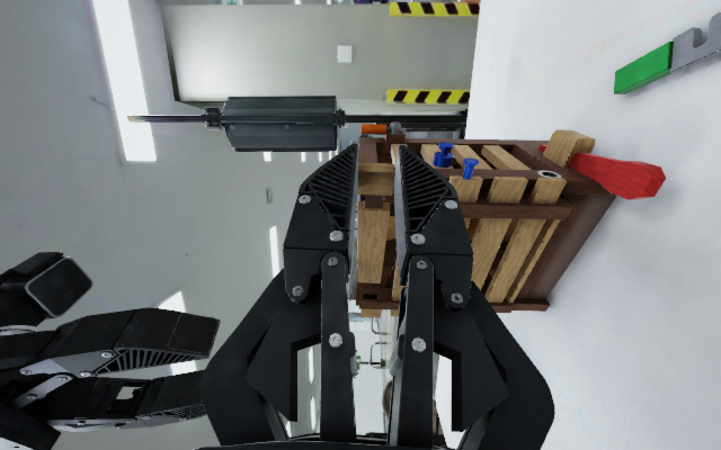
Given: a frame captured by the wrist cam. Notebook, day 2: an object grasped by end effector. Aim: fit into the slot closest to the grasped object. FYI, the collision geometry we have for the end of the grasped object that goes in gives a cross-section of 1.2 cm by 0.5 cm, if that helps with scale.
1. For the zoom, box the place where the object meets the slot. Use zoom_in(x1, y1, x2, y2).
zoom_in(300, 200, 420, 320)
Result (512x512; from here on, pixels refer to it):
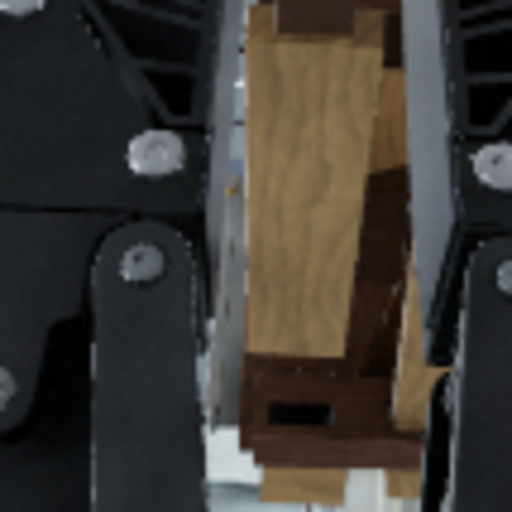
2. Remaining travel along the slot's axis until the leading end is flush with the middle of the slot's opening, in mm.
16 mm
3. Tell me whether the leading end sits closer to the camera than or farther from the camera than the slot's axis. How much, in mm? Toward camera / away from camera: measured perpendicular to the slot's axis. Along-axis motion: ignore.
farther, 3 mm
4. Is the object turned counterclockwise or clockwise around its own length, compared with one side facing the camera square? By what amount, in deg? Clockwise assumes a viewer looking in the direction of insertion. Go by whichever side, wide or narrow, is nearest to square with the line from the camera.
Unclear from this view: probably between 13.0 deg clockwise and 15.0 deg counterclockwise. I'd look again from closer, or from another side.
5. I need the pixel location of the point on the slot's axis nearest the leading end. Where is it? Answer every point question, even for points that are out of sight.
[303, 368]
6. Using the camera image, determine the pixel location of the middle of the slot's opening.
[301, 414]
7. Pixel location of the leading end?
[295, 359]
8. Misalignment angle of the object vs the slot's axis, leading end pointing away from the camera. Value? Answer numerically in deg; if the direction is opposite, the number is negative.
+13.9
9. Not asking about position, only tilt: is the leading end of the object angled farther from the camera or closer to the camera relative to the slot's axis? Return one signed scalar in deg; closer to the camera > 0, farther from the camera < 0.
-13.9
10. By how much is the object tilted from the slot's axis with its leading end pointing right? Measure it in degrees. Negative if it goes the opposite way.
-0.6
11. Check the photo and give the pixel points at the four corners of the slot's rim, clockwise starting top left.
[271, 403], [330, 405], [330, 424], [271, 422]
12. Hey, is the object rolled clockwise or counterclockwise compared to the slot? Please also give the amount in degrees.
Unclear from this view: somewhere between 18.0 deg clockwise and 11.0 deg counterclockwise. I'd look again from closer, or from another side.
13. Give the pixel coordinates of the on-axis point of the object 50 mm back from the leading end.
[301, 241]
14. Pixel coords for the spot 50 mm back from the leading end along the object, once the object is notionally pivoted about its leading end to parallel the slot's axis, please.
[301, 197]
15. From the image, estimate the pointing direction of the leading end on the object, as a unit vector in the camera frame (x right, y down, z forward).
[0.00, 0.66, 0.76]
